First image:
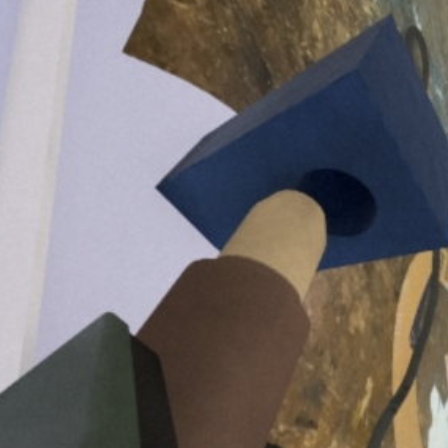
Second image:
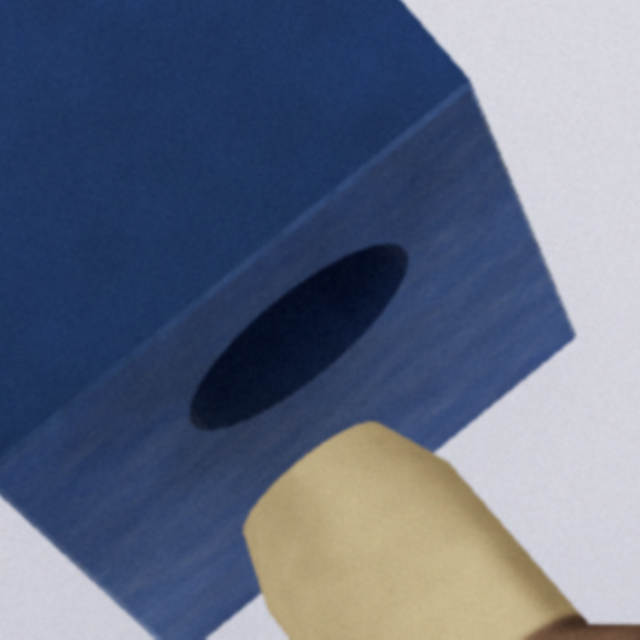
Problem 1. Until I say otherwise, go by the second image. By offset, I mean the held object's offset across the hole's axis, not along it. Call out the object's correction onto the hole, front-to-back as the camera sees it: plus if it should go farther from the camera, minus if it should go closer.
-4 mm
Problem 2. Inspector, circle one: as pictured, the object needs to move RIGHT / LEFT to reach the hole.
Right
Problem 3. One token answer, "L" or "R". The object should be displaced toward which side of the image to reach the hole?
R
